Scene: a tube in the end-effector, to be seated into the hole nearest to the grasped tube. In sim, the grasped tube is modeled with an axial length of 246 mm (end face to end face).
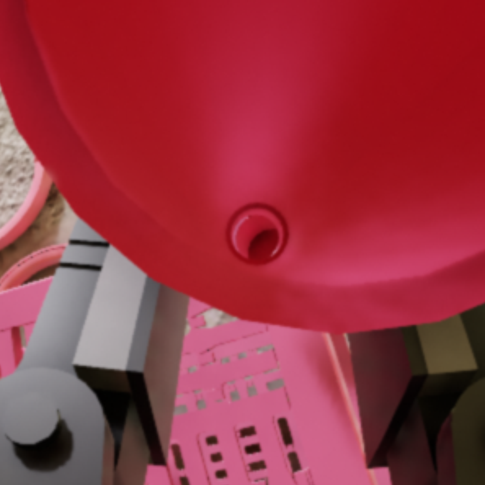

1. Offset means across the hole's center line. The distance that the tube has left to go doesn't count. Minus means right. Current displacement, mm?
-1.1 mm
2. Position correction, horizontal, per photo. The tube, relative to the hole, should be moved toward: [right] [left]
Left
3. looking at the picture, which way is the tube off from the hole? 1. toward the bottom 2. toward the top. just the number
1
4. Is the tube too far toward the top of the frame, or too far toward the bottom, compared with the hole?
Too far toward the bottom
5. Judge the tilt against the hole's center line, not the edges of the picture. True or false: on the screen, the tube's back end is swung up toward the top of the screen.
False
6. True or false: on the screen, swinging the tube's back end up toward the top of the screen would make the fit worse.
False
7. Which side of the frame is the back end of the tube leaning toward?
Right
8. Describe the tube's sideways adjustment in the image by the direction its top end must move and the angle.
Left, 13°
